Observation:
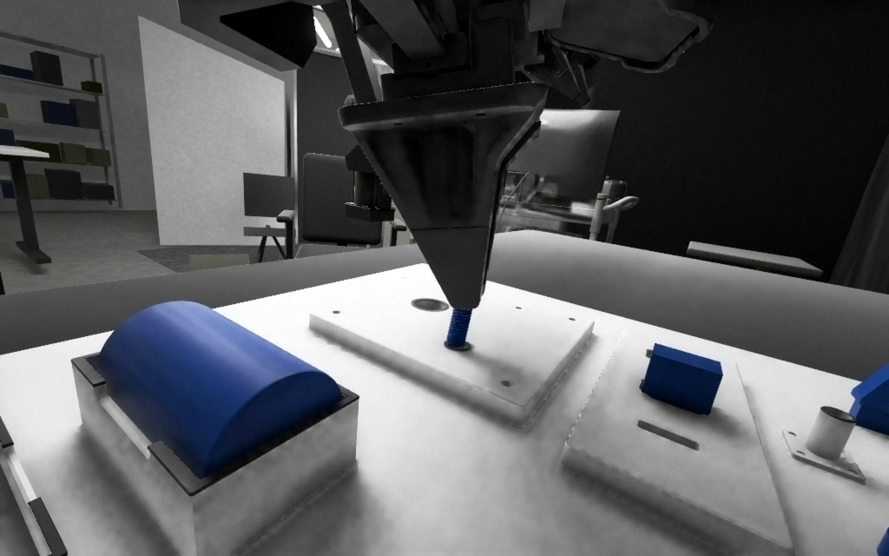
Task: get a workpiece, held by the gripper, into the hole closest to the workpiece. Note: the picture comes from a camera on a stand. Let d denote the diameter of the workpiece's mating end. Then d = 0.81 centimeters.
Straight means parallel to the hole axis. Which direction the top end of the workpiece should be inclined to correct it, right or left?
It should be inclined to the left.
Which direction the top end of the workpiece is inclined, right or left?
It is inclined to the right.
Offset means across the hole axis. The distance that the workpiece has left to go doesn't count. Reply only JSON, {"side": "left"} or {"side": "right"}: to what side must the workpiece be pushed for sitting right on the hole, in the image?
{"side": "right"}
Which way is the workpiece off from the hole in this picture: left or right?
left
